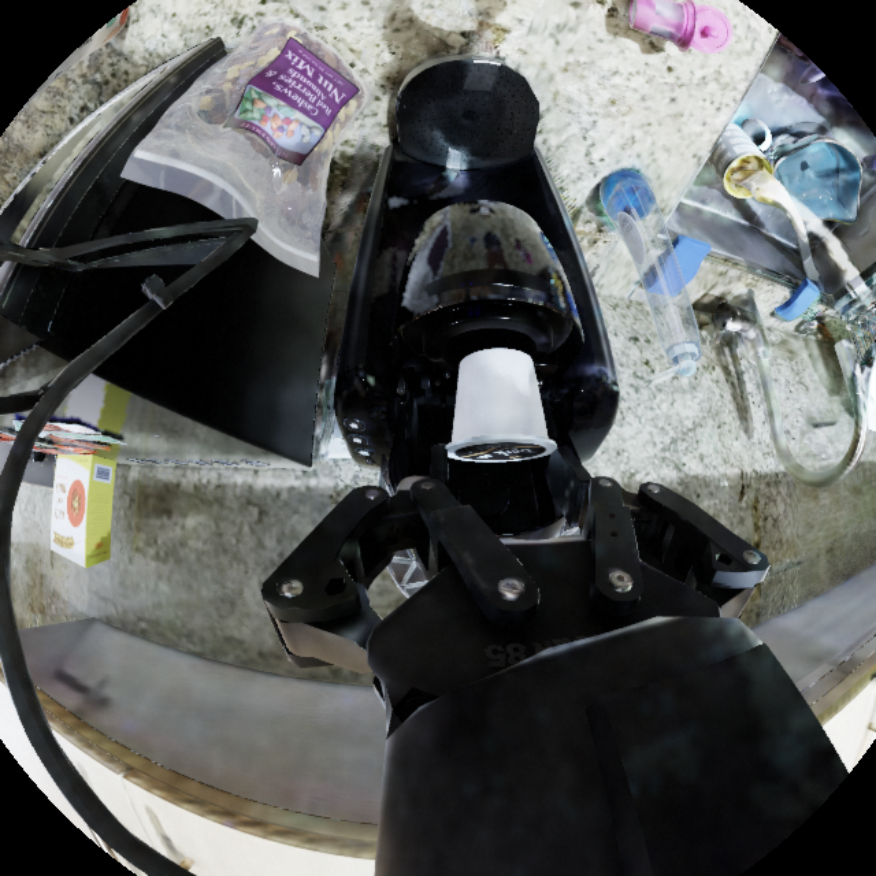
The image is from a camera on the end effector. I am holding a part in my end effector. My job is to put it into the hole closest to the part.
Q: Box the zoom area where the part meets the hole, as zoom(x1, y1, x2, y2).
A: zoom(380, 250, 610, 480)
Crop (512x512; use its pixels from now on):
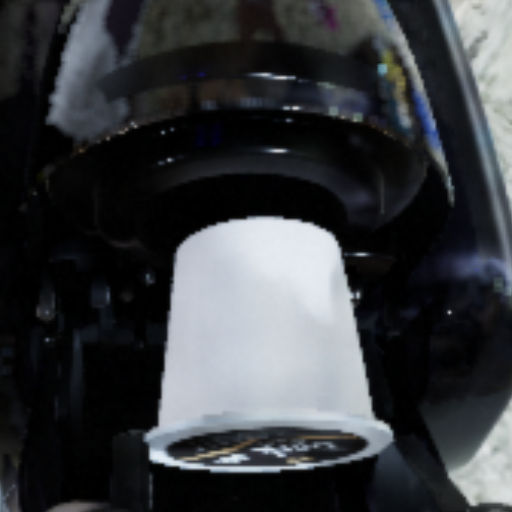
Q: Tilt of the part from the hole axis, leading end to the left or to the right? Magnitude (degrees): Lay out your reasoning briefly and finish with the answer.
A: Leading end at [257, 255]
30 mm back along its center line: [264, 387]
If it were straight, that would be at [265, 387]
The difference has a component of 0.8 px to the left
At about 4.8 px/mm, that's 0.8 / 4.8 = 0.2 mm
Its back end leans asin(0.2 / 30) = 0° that way
Answer: 0°
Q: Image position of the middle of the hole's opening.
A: [240, 225]
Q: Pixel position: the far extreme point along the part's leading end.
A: [259, 286]
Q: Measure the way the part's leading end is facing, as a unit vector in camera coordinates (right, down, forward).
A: [0.00, -0.97, 0.23]
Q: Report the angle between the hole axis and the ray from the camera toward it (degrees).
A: 64
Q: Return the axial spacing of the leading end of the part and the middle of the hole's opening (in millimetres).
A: 6.5
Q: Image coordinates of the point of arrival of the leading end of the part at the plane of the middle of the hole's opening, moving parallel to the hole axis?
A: [255, 228]
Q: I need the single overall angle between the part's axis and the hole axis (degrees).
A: 1
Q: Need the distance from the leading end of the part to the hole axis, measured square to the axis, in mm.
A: 3.9
